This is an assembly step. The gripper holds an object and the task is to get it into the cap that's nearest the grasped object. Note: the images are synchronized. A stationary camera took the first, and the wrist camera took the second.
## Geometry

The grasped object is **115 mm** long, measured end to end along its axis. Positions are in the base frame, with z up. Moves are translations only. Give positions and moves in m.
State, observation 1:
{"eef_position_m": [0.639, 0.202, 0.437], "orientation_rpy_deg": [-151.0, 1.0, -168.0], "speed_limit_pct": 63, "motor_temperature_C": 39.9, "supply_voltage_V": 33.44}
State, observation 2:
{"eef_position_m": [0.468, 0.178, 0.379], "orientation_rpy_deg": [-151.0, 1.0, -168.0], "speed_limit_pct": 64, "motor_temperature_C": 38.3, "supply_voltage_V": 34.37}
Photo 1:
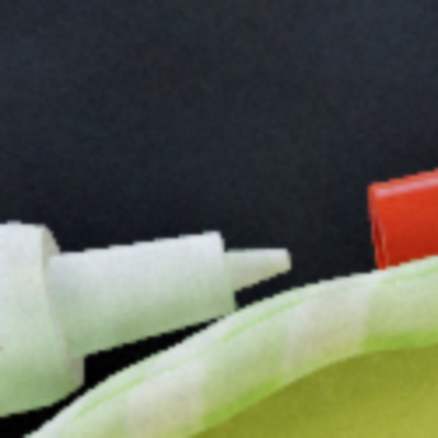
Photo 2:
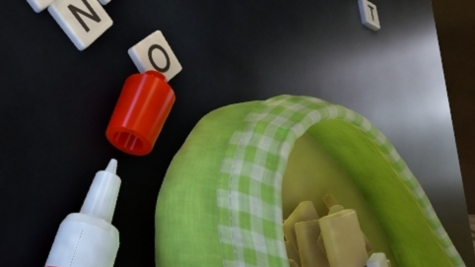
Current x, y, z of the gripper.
[0.468, 0.178, 0.379]
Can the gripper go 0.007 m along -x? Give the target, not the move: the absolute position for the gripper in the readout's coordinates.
[0.461, 0.178, 0.379]
